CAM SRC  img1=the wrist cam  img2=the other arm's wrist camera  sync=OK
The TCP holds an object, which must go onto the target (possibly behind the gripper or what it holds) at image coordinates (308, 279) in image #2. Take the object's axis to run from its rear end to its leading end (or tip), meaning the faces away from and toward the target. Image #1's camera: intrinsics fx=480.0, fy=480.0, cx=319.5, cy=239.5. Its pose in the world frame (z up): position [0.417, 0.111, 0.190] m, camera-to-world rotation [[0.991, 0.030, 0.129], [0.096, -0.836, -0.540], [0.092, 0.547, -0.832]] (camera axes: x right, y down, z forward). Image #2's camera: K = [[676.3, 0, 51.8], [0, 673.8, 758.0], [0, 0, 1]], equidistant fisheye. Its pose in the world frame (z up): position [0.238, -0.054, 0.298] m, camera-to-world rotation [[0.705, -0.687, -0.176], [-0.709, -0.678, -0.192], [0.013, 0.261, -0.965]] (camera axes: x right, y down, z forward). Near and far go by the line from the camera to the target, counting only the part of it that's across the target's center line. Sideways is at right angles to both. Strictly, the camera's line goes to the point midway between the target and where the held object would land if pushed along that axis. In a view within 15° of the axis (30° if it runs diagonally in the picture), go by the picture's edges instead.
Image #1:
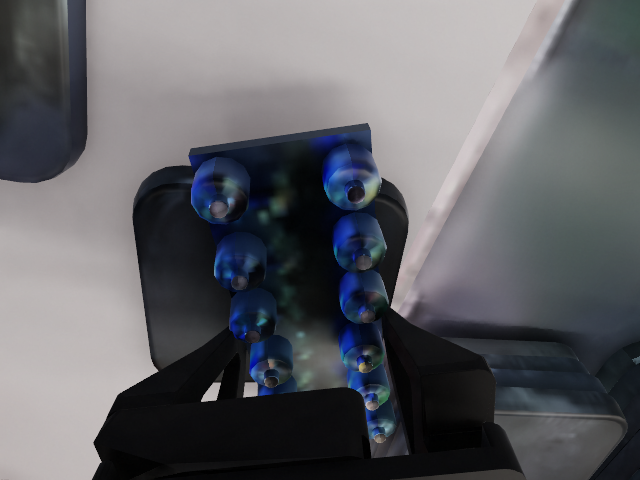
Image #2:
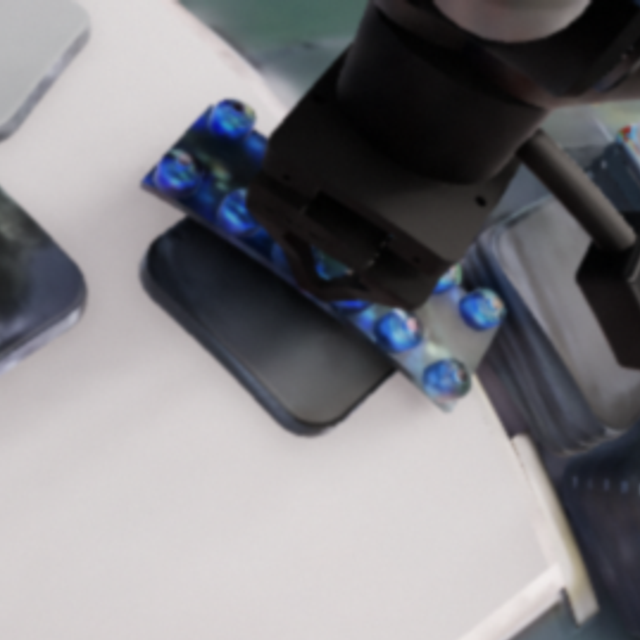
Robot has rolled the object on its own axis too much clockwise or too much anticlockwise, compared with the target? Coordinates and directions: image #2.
anticlockwise
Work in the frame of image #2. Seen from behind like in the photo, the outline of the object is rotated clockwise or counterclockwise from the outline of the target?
counterclockwise
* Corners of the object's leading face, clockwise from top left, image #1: (190, 148), (367, 122), (384, 410), (273, 426)
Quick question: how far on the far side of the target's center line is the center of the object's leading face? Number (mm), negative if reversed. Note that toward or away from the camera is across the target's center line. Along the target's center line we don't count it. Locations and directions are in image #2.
17
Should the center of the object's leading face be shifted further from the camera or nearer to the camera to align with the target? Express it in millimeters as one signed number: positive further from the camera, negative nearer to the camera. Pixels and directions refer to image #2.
-17
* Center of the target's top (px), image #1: (271, 299)
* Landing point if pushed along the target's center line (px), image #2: (326, 258)
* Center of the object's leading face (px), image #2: (333, 250)
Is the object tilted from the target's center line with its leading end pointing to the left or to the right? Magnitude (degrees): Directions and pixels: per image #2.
2.2 degrees left
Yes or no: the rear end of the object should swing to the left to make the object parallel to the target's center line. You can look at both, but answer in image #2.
Yes
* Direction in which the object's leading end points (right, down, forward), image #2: [-0.04, -0.29, 0.96]
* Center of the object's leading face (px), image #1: (309, 309)
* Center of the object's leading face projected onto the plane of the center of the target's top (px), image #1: (308, 296)
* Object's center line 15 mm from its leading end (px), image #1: (312, 334)
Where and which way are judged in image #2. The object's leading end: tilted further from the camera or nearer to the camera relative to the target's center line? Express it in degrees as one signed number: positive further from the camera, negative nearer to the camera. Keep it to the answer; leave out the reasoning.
0.2
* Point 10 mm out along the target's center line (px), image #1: (271, 314)
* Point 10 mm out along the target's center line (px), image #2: (316, 270)
